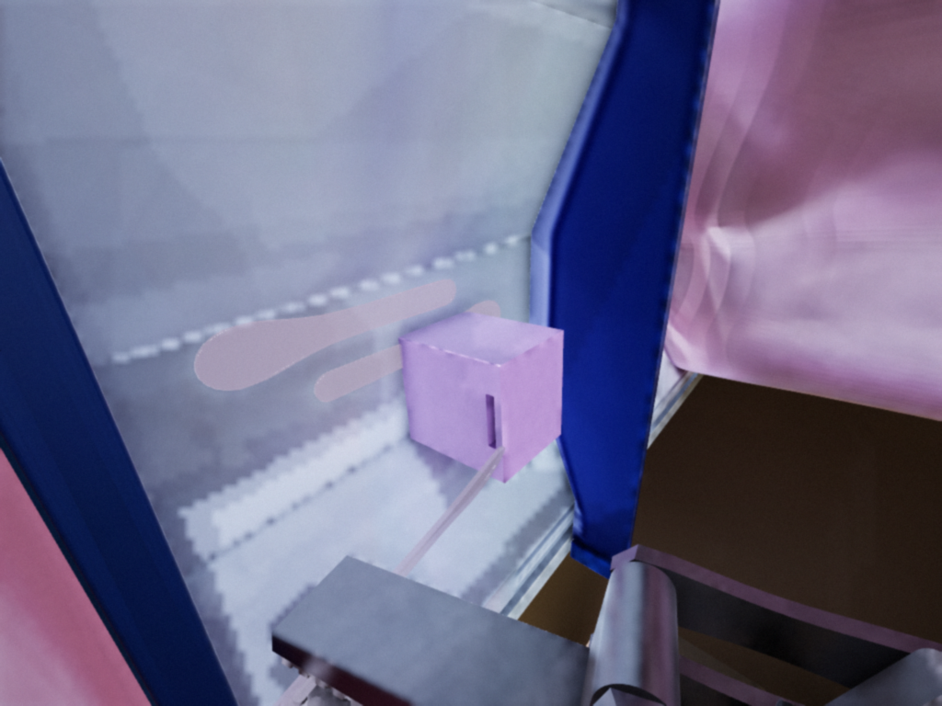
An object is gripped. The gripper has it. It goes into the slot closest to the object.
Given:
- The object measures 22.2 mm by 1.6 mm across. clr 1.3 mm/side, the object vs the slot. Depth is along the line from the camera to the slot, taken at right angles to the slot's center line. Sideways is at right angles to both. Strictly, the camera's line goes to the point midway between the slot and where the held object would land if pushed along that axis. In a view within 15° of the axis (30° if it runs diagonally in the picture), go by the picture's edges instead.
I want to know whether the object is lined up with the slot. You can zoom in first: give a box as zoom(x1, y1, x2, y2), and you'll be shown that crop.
zoom(290, 340, 580, 630)
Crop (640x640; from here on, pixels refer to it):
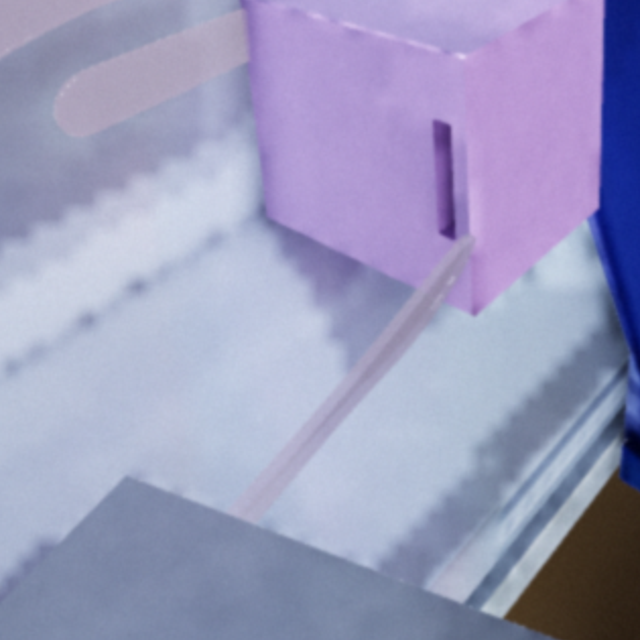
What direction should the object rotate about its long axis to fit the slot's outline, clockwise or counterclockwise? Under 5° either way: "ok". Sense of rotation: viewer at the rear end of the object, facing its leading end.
counterclockwise
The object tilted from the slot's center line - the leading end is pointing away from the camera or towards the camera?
away
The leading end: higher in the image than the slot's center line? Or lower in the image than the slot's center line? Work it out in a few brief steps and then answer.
Leading end at (464, 258), slot at (444, 180)
Gap along the axis ≈ 0.5 mm
Pushed straight in, it lands at (466, 256)
Its miss has a component of 74.2 px down in the image
Scale that way ≈ 5.45 px/mm
Offset = 74.2 / 5.45 = 13.6 mm
=> lower
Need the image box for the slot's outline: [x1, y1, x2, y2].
[432, 118, 455, 241]
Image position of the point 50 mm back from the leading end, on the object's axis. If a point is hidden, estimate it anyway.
(334, 410)
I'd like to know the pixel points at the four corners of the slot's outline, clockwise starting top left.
(432, 118), (450, 124), (455, 241), (438, 233)
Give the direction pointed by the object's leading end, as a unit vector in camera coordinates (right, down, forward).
[0.43, -0.23, 0.87]
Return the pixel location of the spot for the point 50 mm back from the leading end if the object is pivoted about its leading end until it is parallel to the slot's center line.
(267, 416)
